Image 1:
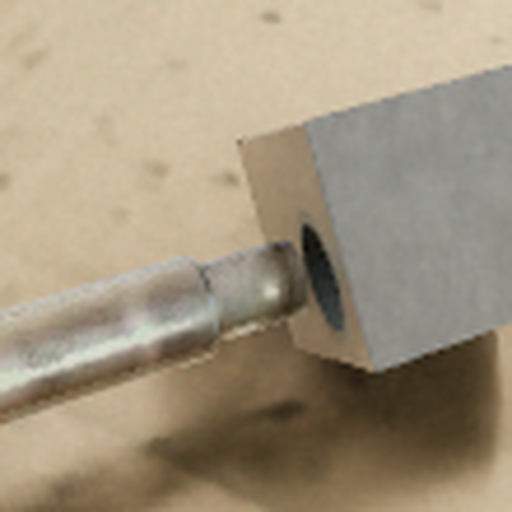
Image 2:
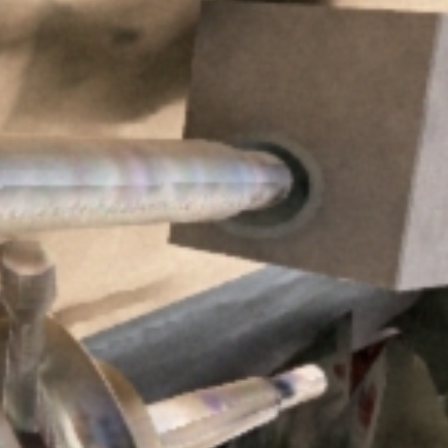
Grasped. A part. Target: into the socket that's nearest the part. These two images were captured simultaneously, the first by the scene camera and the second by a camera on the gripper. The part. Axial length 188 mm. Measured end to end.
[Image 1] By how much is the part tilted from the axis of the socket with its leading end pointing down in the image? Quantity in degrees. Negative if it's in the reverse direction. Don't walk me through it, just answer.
+0.9
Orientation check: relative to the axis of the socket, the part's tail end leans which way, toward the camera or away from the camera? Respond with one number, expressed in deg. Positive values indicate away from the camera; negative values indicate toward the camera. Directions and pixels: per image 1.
-1.4
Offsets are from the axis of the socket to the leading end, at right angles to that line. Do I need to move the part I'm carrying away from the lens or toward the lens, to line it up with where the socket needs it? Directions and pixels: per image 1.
I need to move it toward the lens.
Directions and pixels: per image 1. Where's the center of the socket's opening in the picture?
(322, 278)
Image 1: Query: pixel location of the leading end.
(297, 275)
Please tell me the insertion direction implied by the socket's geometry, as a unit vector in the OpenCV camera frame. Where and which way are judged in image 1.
[0.89, -0.31, 0.33]
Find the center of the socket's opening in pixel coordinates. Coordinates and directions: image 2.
(255, 184)
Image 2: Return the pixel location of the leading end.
(254, 179)
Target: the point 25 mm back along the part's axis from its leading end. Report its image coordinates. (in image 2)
(174, 181)
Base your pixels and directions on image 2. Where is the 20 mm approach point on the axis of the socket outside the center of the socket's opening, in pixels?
(191, 183)
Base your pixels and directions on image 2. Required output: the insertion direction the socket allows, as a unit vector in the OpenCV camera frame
[0.69, -0.01, 0.73]
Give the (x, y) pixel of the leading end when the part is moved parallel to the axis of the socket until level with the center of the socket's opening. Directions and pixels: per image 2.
(265, 179)
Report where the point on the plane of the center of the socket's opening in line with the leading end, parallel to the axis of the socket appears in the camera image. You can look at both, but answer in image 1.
(317, 268)
